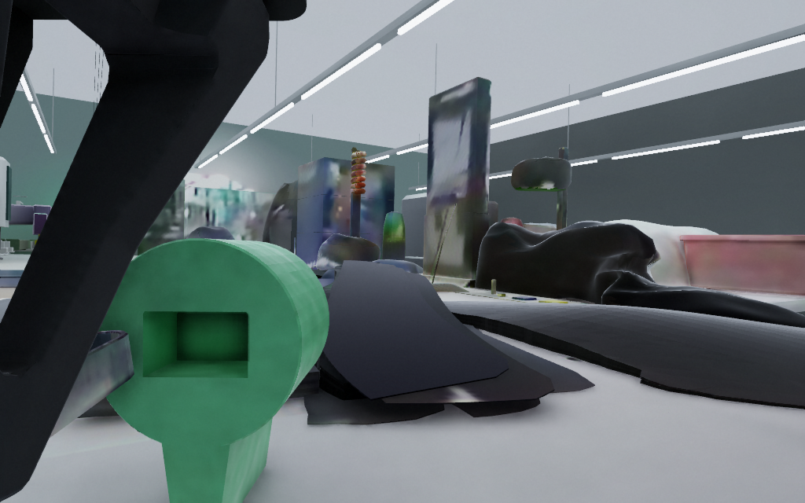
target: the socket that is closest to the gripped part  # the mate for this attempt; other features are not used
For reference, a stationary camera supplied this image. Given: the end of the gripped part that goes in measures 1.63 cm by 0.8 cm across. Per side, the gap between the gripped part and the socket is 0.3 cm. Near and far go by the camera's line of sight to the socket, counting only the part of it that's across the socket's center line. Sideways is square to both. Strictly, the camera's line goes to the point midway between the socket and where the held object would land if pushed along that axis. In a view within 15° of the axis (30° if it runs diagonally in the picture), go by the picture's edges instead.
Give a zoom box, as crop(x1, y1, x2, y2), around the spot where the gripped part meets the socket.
crop(0, 30, 450, 480)
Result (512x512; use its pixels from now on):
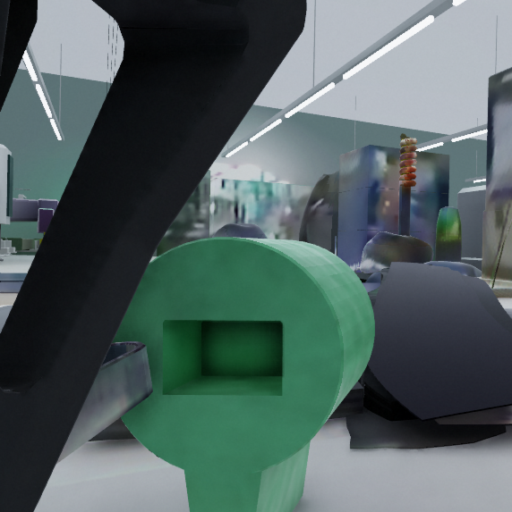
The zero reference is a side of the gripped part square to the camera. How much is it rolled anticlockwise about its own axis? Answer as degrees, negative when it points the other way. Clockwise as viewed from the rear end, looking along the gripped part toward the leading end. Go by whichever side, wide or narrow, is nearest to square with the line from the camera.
-19.4
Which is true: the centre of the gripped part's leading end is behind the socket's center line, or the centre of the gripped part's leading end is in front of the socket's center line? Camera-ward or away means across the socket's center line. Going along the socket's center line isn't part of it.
Behind
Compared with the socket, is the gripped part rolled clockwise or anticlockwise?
Anticlockwise
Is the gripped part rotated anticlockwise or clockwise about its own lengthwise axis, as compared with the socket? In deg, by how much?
6.4 degrees anticlockwise
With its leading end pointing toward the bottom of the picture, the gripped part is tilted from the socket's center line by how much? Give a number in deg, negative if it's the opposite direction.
-4.2
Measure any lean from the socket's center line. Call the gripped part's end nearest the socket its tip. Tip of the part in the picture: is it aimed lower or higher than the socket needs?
higher
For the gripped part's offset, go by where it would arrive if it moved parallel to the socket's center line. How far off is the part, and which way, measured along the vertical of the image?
5.3 mm toward the top
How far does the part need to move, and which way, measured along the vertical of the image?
5.3 mm toward the bottom
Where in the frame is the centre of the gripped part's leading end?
[124, 364]
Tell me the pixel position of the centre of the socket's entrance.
[222, 357]
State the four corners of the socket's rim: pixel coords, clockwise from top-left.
[162, 319], [282, 320], [282, 395], [162, 394]
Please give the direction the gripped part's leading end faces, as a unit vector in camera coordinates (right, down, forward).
[-0.01, -0.08, 1.00]
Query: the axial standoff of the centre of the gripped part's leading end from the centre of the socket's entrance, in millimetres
7.6
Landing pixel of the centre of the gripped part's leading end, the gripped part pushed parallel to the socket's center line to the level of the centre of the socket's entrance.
[148, 355]
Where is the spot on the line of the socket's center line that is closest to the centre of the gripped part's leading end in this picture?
[203, 366]
